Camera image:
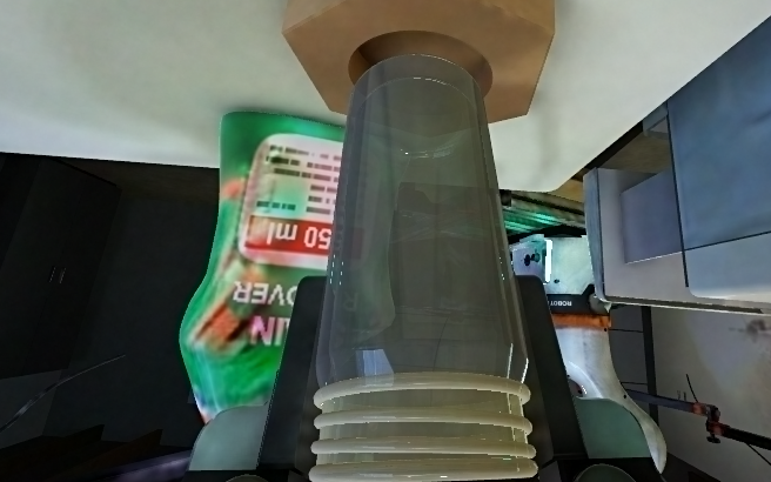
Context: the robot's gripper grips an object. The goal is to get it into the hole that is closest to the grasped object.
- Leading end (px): [416, 108]
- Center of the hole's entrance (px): [420, 80]
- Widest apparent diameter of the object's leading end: 132 px
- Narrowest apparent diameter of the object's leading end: 101 px
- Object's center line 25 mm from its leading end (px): [417, 162]
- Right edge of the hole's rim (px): [491, 87]
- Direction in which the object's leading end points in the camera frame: [-0.02, -0.82, 0.58]
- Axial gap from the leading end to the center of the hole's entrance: 11.7 mm
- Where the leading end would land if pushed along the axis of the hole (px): [419, 79]
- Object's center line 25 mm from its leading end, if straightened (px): [410, 174]
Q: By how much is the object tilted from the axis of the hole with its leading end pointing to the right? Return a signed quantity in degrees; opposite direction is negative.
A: -4
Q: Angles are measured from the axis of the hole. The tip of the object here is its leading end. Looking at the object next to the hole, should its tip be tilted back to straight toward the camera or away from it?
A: Its tip should be tilted back toward the camera.
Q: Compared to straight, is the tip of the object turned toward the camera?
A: No
